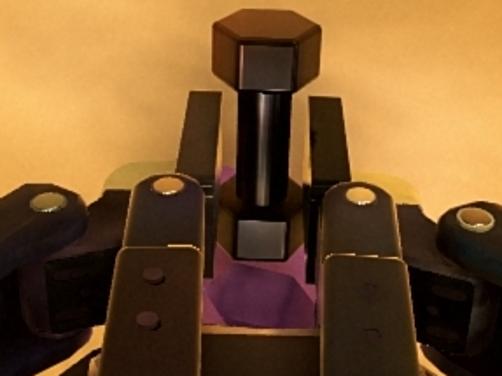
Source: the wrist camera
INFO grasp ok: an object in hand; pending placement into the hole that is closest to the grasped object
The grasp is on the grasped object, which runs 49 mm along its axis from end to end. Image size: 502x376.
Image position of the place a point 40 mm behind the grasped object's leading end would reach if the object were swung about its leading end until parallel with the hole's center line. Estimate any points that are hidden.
(316, 77)

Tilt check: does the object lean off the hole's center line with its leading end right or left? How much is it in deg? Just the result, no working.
right, 14.6°

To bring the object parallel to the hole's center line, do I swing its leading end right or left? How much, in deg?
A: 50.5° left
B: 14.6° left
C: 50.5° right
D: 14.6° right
B

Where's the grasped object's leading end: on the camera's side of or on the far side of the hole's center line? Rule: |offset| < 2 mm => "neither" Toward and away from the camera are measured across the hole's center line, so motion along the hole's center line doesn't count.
neither

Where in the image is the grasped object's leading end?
(259, 241)

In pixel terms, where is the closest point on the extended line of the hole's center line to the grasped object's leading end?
(282, 252)

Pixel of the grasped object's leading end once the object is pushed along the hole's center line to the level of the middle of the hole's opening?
(242, 291)

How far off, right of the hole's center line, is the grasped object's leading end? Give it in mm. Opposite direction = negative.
-5.3

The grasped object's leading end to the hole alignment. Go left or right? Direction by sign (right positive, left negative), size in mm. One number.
5.3

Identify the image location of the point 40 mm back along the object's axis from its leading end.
(265, 67)

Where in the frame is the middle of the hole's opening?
(264, 302)
